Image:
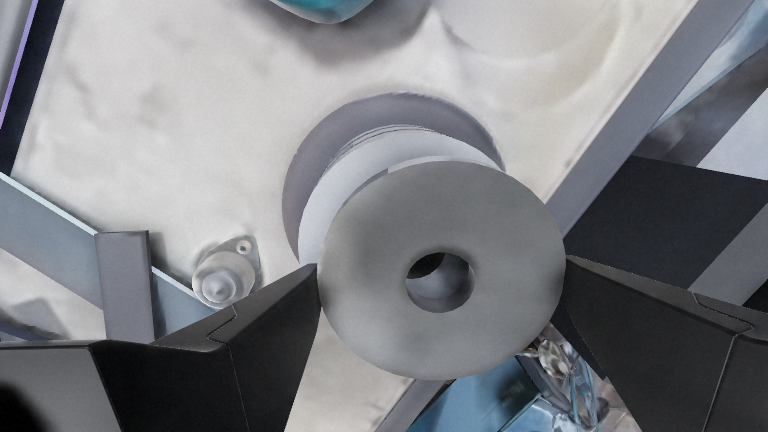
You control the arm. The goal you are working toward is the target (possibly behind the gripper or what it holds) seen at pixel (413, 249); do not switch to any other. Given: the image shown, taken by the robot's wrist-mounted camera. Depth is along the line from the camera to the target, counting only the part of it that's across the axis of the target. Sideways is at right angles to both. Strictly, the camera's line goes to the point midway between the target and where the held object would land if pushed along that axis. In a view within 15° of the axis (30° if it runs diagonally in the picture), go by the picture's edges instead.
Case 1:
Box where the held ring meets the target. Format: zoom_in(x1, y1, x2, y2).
zoom_in(190, 0, 600, 410)
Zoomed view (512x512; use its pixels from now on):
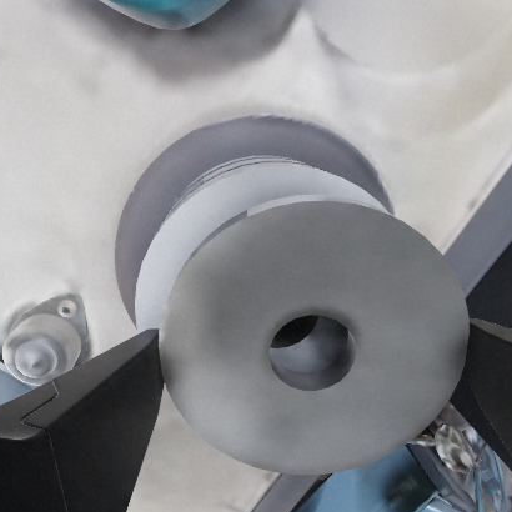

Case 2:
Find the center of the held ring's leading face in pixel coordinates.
(307, 337)

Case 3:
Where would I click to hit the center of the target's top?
(279, 311)

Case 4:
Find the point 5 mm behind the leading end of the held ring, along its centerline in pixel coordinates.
(310, 347)

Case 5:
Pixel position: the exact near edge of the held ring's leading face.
(250, 207)

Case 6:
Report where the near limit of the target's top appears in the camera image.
(219, 178)

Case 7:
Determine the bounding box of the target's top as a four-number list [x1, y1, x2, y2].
[134, 165, 415, 429]

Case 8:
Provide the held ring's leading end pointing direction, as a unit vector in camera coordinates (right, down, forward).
[0.01, -0.33, 0.94]

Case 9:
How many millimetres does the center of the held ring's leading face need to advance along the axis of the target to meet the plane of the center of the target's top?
4 mm

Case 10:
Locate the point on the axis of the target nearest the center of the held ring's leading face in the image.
(281, 317)

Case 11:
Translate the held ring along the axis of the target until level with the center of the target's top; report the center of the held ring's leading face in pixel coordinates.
(304, 330)

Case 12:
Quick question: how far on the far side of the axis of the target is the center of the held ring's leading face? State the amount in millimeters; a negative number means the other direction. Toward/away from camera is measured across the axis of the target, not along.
8

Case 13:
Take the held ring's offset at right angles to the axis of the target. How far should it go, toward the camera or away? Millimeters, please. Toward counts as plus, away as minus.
+8 mm

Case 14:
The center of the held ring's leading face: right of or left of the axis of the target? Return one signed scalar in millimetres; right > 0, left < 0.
4

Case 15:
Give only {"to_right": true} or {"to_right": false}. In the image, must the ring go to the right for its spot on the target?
{"to_right": false}

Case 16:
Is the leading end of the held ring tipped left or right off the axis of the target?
right
